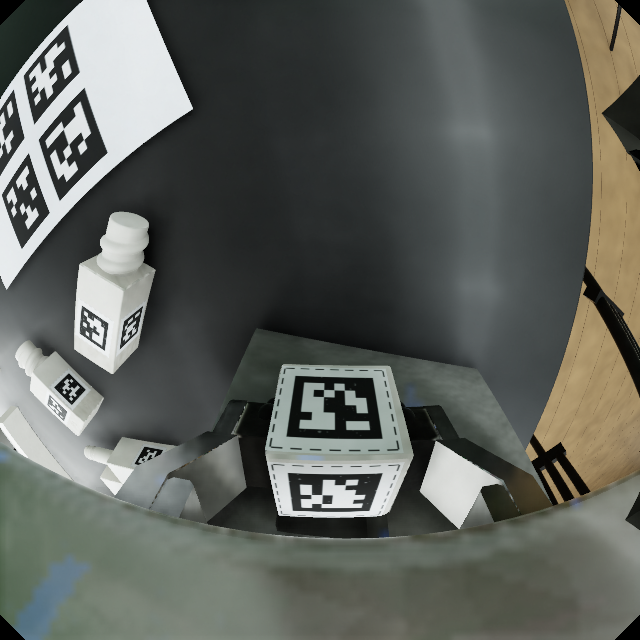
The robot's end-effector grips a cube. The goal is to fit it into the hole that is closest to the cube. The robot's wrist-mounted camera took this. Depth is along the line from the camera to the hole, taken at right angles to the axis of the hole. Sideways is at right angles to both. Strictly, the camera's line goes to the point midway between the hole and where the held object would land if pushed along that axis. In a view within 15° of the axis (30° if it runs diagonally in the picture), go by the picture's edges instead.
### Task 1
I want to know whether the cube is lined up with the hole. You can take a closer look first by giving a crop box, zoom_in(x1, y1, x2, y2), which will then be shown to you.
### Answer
zoom_in(220, 380, 440, 600)
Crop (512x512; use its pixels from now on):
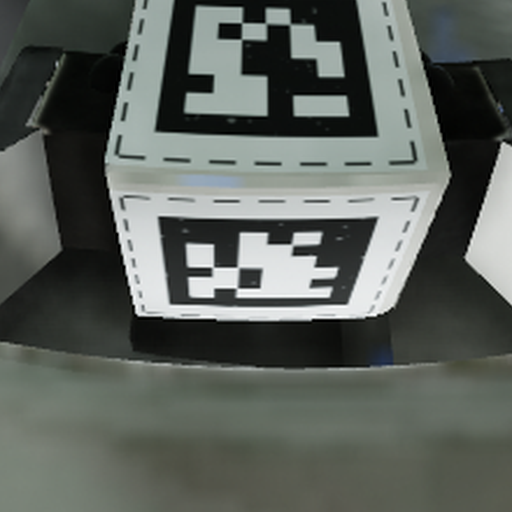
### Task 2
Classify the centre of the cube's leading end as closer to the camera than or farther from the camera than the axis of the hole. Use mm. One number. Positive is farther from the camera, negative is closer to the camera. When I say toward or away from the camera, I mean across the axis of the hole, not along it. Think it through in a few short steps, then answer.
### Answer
Leading end at x=261, y=216, hole at x=266, y=256
Gap along the axis ≈ 3.9 mm
Pushed straight in, it lands at x=255, y=232
Its miss has a component of 18.2 px farther from the camera
Scale that way ≈ 6.22 px/mm
Offset = 18.2 / 6.22 = 2.9 mm
So: 2.9
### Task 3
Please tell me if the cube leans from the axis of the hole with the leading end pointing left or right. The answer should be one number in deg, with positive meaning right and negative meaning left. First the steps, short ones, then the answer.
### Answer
Leading end at x=261, y=216
20 mm back along its center line: x=270, y=119
If it were straight, that would be at x=304, y=115
The difference has a component of 28.6 px left
At about 9.33 px/mm, that's 28.6 / 9.33 = 3.1 mm
Its tail end leans asin(3.1 / 20) = 9° that way, so its leading end points right
So: 9
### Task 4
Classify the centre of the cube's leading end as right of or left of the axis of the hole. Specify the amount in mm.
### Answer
left, 2.6 mm
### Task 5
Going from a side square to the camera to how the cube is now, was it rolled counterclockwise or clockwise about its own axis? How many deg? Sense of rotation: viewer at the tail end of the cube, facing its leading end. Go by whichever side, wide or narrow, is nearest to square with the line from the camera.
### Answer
counterclockwise, 5 deg
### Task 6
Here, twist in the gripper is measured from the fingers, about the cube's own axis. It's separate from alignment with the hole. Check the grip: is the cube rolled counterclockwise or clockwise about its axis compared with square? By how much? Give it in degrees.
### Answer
counterclockwise, 1 deg
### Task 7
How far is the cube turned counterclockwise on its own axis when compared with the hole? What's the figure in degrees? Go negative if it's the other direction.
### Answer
2
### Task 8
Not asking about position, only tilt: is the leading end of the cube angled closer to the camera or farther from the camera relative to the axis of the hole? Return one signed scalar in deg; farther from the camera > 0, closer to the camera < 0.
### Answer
6
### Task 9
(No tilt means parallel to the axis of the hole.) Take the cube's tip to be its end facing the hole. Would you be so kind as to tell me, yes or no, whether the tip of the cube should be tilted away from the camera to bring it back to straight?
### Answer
No
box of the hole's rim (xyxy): [127, 145, 394, 372]
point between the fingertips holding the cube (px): x=268, y=104
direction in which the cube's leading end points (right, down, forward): [-0.02, 0.87, 0.49]
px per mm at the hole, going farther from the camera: 6.3
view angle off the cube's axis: 32 deg
